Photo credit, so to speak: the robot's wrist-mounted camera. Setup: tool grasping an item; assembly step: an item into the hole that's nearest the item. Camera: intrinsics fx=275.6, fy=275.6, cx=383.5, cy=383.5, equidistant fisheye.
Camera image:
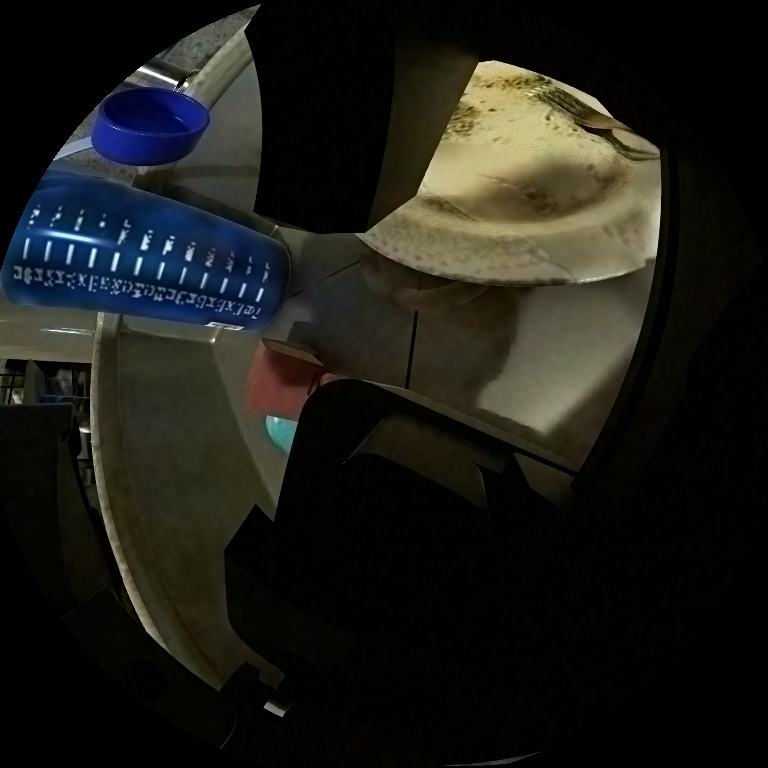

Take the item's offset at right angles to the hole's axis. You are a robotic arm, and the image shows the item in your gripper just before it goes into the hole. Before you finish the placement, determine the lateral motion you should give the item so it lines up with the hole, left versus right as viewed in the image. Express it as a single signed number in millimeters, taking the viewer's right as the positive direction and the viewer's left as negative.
-4.6 mm
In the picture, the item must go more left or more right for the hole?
More left
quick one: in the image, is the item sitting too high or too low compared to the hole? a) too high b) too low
a
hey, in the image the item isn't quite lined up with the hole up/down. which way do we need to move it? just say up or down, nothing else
down
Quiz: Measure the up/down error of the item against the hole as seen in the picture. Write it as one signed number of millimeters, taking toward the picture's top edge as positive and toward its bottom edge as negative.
+6.0 mm
